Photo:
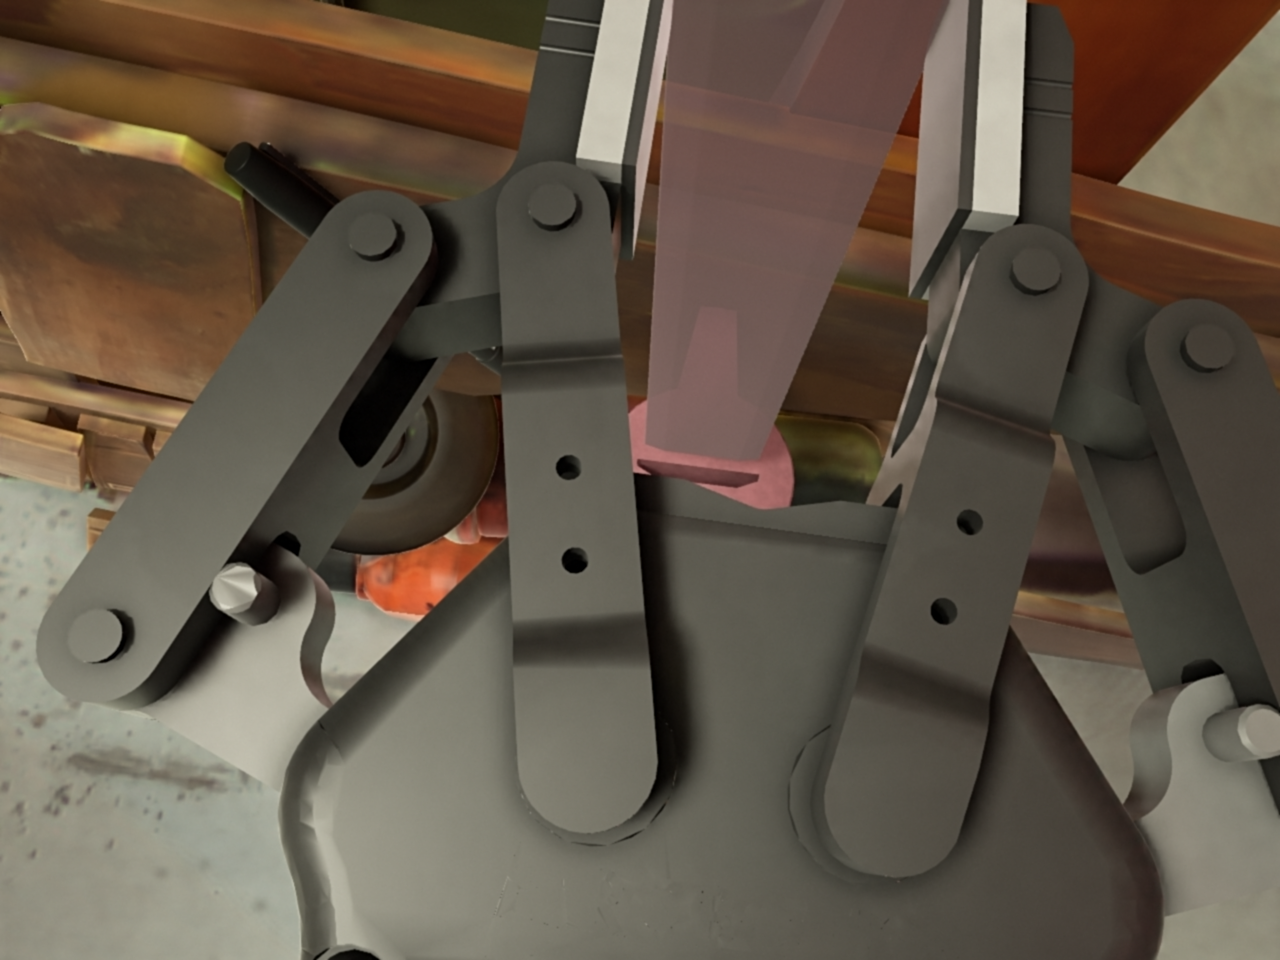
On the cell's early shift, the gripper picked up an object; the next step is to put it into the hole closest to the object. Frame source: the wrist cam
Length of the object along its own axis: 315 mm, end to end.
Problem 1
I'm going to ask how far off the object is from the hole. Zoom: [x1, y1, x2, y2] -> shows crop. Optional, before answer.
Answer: [510, 120, 930, 540]
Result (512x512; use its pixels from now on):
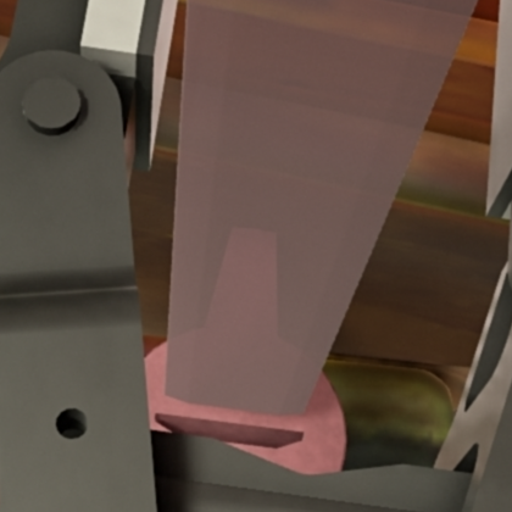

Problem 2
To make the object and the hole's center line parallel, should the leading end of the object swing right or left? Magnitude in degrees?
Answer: Right, 1°

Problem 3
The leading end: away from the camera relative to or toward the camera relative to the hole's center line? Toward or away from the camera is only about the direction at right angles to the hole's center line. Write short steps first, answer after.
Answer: Leading end at [233, 405], hole at [228, 432]
Gap along the axis ≈ 10.8 mm
Pushed straight in, it lands at [231, 420]
Its miss has a component of 12.6 px away from the camera
Scale that way ≈ 3.67 px/mm
Offset = 12.6 / 3.67 = 3.4 mm
=> Away

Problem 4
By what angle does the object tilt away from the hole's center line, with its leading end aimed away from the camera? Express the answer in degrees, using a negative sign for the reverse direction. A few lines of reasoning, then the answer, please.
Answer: If it were straight, the object would be seen about 21° from end-on
It's seen about 16° from end-on
Its back end leans 21 - 16 = 5° toward the camera, so its leading end points away from the camera
=> 5
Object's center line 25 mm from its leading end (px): [240, 376]
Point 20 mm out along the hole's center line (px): [232, 404]
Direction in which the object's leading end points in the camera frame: [-0.01, 0.24, 0.97]
